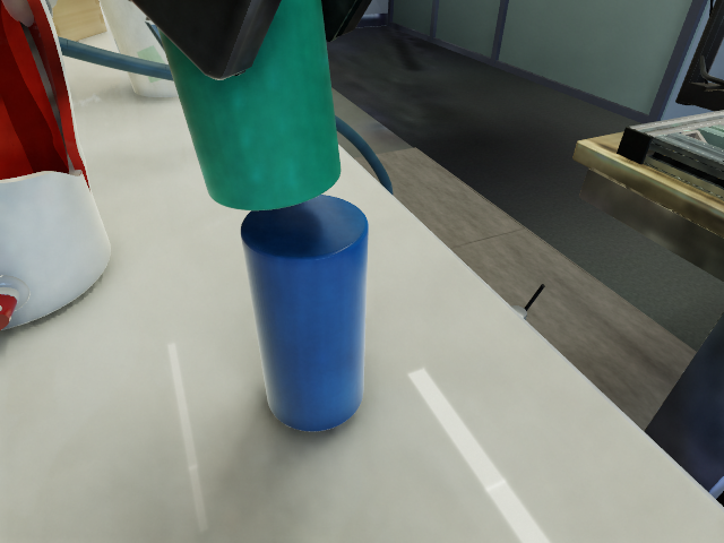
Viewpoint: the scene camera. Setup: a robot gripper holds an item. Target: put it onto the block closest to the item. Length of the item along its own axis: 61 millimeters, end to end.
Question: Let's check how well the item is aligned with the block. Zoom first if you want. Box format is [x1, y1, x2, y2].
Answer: [90, 50, 390, 350]
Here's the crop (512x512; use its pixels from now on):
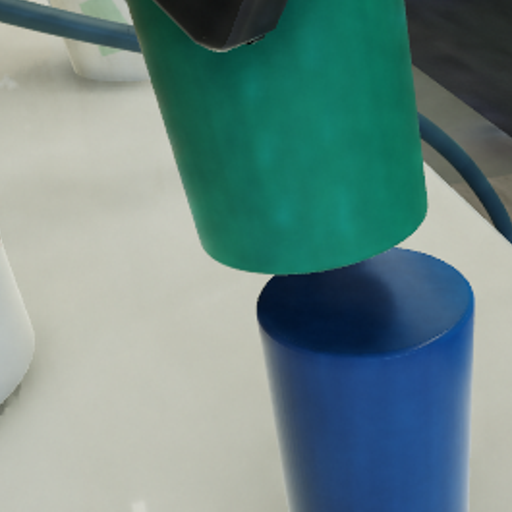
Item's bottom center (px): [316, 221]
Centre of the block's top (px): [366, 294]
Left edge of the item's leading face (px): [201, 238]
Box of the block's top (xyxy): [256, 243, 475, 357]
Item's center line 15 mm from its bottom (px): [292, 106]
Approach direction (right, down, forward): [-0.02, 0.80, 0.60]
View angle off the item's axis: 66 degrees
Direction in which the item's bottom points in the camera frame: [0.08, 0.80, 0.59]
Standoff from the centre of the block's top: 9.8 mm
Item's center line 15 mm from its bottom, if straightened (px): [304, 106]
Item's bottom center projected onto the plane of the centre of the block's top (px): [322, 286]
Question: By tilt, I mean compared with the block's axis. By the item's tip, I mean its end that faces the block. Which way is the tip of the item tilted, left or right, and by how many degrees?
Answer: Right, 6 degrees
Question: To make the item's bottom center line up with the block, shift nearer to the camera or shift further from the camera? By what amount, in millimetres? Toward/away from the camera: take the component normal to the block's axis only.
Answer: 2.9 mm nearer
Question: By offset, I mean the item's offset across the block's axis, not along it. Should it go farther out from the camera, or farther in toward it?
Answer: Farther in toward the camera, 2.9 mm.
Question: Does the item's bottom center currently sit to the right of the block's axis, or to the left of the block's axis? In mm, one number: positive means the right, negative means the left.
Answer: -5.8
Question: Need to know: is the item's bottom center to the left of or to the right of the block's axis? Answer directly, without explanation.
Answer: Left
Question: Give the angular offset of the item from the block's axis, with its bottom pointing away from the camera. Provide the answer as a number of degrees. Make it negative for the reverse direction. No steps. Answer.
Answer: -1
